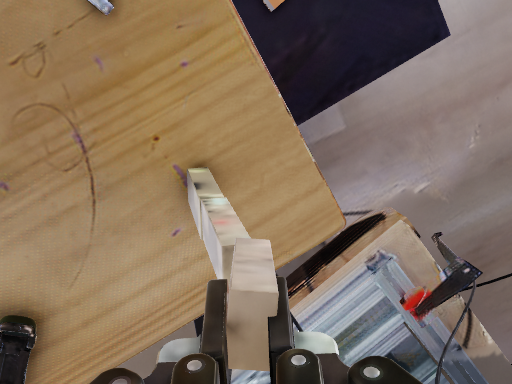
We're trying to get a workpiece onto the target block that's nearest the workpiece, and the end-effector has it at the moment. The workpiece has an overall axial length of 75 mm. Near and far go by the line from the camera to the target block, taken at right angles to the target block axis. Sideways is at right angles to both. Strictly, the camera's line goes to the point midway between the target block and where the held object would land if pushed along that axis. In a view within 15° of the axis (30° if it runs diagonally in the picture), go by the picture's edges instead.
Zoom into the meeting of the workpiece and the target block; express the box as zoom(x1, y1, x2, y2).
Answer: zoom(110, 84, 410, 384)
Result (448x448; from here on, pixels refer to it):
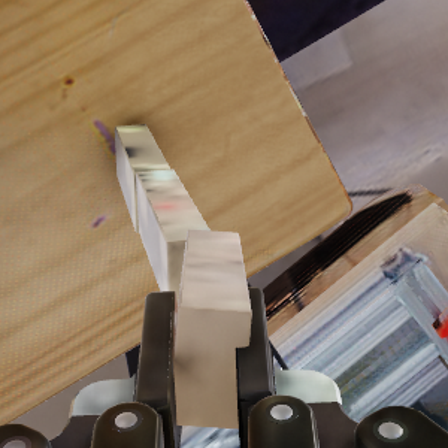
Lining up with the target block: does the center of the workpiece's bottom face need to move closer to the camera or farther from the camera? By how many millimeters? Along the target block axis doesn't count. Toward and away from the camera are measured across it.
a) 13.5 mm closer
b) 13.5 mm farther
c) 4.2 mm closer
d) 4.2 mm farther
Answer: d
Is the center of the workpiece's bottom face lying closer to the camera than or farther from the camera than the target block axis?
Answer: closer
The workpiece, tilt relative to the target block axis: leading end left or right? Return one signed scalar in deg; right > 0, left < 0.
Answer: 6
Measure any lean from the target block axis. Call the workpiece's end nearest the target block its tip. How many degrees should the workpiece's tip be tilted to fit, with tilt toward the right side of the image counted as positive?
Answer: -6°
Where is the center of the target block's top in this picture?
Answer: (191, 277)
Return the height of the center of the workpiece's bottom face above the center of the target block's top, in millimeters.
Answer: 10.3 mm
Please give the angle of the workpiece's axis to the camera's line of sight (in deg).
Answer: 14°
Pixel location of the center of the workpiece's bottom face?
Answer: (209, 272)
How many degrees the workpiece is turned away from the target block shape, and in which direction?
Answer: 7° clockwise
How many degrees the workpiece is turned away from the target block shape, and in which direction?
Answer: 7° clockwise
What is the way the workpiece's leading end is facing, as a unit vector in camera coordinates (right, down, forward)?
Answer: [-0.02, -0.12, 0.99]
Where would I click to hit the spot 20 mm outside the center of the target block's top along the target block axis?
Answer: (204, 306)
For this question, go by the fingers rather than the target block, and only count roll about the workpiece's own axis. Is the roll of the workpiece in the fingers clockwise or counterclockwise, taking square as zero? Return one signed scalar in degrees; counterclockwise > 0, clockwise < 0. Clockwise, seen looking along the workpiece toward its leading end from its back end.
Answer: -7
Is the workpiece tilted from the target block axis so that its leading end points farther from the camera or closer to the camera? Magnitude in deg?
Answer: farther, 13°
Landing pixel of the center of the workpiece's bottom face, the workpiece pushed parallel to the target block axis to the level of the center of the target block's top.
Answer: (203, 258)
